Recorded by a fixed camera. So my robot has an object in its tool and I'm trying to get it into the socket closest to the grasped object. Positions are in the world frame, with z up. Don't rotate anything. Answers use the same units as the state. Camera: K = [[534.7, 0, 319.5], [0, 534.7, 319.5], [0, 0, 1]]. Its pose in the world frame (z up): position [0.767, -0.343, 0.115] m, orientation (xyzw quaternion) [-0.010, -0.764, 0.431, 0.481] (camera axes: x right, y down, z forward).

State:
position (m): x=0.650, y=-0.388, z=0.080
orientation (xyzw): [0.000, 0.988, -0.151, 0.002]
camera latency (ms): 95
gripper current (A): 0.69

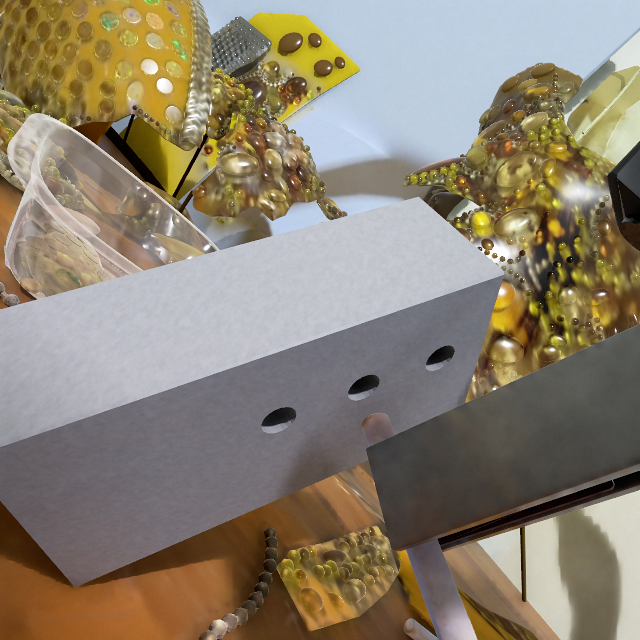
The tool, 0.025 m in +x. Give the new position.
x=0.675, y=-0.388, z=0.080
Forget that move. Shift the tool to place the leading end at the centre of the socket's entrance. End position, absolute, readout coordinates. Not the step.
x=0.654, y=-0.395, z=0.083
